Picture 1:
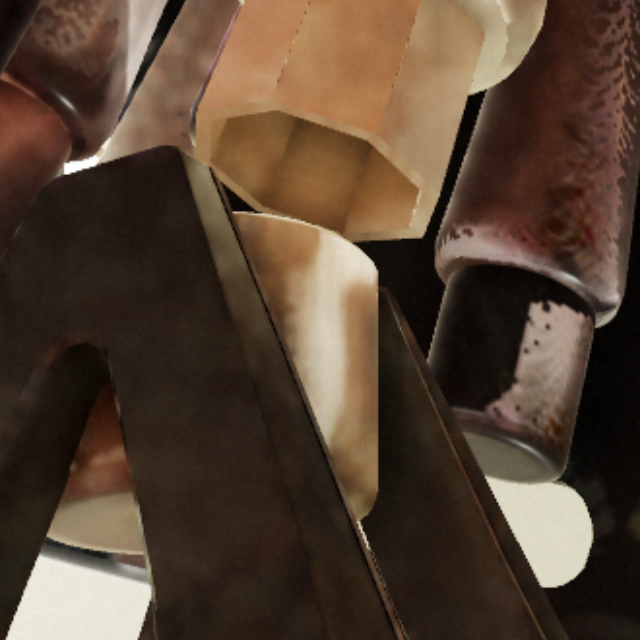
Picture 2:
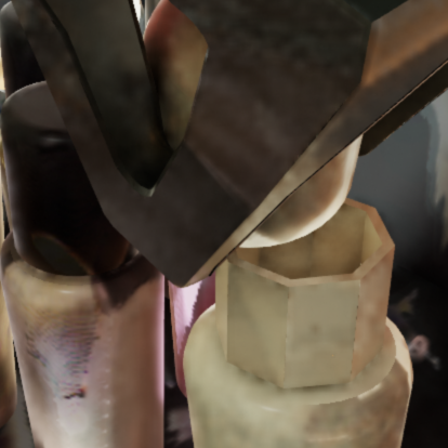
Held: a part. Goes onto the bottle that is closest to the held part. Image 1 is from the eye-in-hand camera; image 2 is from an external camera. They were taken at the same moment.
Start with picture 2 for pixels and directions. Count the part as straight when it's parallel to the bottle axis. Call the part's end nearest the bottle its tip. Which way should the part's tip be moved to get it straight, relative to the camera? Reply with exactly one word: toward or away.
toward
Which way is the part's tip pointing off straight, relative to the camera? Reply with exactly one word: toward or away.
away
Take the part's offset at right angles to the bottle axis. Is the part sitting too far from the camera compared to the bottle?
Yes
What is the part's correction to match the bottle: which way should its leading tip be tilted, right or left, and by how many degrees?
Right, 5 degrees
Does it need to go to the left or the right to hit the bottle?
right
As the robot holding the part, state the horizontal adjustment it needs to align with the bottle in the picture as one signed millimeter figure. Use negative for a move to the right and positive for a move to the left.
-7.8 mm
